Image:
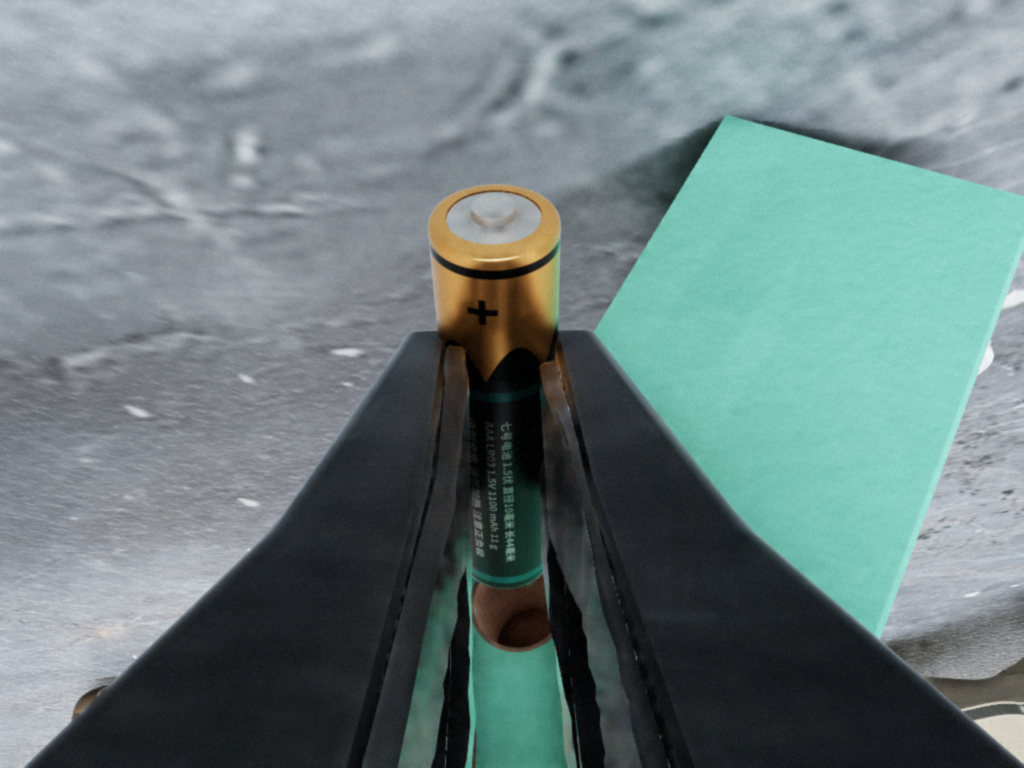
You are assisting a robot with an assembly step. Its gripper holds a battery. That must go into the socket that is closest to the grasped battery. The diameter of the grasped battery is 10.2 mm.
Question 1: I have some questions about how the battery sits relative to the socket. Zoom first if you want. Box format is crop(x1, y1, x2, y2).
crop(290, 290, 700, 700)
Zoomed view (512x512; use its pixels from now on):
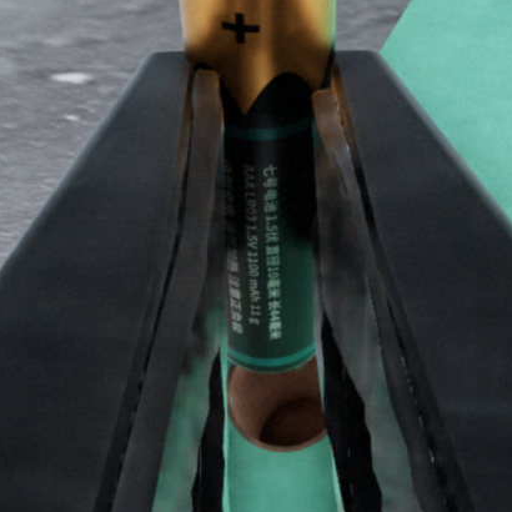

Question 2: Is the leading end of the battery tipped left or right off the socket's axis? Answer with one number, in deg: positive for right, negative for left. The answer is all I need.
-11

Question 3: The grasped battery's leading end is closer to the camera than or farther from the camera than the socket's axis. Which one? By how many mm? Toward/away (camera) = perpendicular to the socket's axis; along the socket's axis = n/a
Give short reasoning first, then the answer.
Leading end at (269, 328), socket at (285, 389)
Gap along the axis ≈ 11.1 mm
Pushed straight in, it lands at (285, 369)
Its miss has a component of 18.5 px farther from the camera
Scale that way ≈ 10.04 px/mm
Offset = 18.5 / 10.04 = 1.8 mm
So: 1.8 mm farther

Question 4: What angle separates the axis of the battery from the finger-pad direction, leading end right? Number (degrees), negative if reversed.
1

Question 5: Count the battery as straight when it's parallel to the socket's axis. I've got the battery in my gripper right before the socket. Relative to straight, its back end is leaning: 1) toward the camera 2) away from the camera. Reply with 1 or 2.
2
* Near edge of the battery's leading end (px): (290, 375)
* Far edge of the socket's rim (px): (266, 339)
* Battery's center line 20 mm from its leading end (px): (264, 173)
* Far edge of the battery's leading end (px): (251, 285)
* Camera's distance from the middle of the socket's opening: 10.9 cm
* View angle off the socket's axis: 19°
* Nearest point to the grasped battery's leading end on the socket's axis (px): (269, 349)
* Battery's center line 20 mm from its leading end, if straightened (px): (233, 230)
